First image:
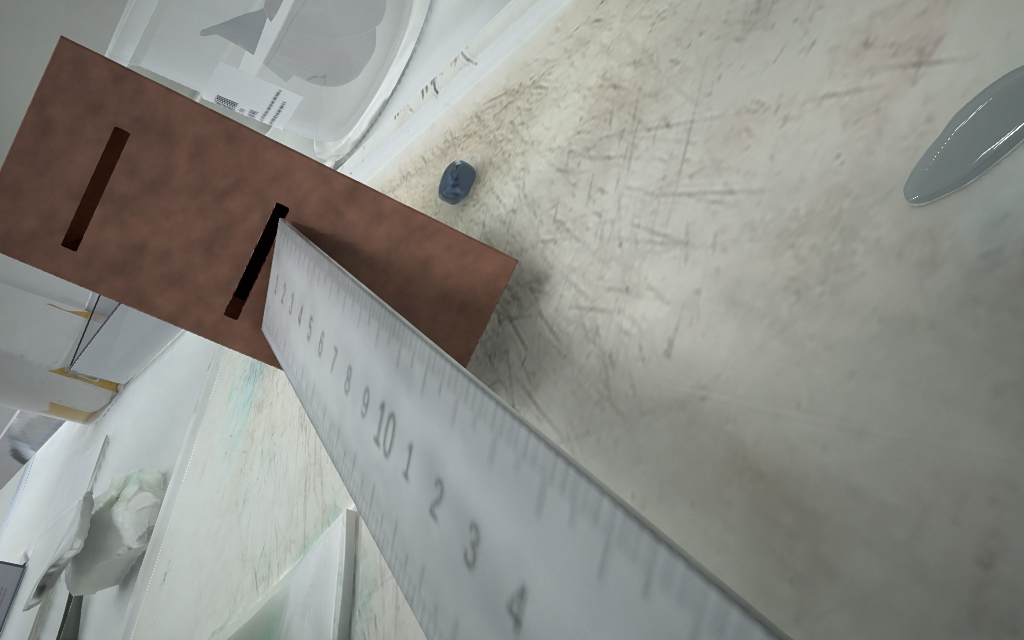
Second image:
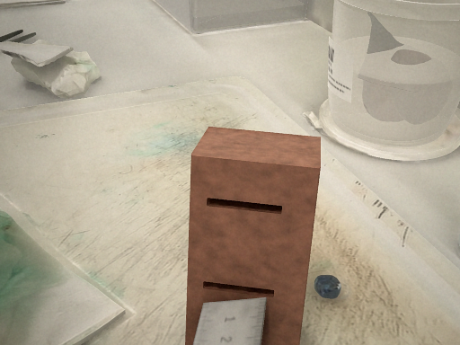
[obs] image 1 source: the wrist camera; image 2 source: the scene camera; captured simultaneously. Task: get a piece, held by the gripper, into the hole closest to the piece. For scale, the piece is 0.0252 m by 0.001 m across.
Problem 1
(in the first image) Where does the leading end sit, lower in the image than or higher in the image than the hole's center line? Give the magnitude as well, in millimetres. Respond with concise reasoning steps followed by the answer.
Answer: Leading end at (272, 274), hole at (256, 261)
Gap along the axis ≈ 1.7 mm
Pushed straight in, it lands at (272, 273)
Its miss has a component of 12.4 px toward the bottom of the picture
Scale that way ≈ 4.52 px/mm
Offset = 12.4 / 4.52 = 2.7 mm
Answer: lower, 2.7 mm
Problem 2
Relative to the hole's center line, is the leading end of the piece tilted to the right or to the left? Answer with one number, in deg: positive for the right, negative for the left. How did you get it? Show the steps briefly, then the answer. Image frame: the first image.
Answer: Leading end at (272, 274)
50 mm back along its center line: (313, 327)
If it were straight, that would be at (262, 310)
The difference has a component of 49.7 px to the right
At about 6.2 px/mm, that's 49.7 / 6.2 = 8.0 mm
Its rear end leans asin(8.0 / 50) = 9° that way, so its leading end points to the left
Answer: -9
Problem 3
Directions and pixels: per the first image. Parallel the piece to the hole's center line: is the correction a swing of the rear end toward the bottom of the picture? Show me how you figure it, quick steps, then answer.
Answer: Leading end at (272, 274)
50 mm back along its center line: (313, 327)
If it were straight, that would be at (262, 310)
The difference has a component of 19.8 px toward the bottom of the picture
At about 5.92 px/mm, that's 19.8 / 5.92 = 3.3 mm
Its rear end leans asin(3.3 / 50) = 4° that way, so its leading end points toward the top of the picture
Answer: no
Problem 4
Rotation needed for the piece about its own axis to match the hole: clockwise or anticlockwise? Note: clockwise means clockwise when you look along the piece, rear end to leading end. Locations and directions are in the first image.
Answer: clockwise
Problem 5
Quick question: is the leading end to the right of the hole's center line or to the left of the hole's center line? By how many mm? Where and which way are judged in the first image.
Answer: right, 3.3 mm
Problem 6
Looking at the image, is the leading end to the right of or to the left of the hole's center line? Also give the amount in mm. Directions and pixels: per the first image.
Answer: right, 3.3 mm
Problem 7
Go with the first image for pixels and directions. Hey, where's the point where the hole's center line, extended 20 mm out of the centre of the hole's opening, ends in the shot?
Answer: (251, 272)
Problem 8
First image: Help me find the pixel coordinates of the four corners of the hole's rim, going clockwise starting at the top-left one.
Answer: (275, 201), (290, 208), (237, 320), (222, 314)
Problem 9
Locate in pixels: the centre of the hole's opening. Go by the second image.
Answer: (238, 289)
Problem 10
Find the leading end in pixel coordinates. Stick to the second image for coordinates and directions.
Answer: (234, 300)
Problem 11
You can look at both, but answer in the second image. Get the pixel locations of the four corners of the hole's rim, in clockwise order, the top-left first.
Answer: (203, 281), (274, 290), (273, 297), (203, 288)
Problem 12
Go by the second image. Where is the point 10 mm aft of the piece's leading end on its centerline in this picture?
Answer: (231, 319)
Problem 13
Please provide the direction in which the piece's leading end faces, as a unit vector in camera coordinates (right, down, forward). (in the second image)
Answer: [0.14, -0.51, 0.85]
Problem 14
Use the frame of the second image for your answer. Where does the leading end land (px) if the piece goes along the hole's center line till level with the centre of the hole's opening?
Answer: (235, 298)
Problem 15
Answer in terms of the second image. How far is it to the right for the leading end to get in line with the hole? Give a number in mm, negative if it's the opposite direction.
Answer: 0.3
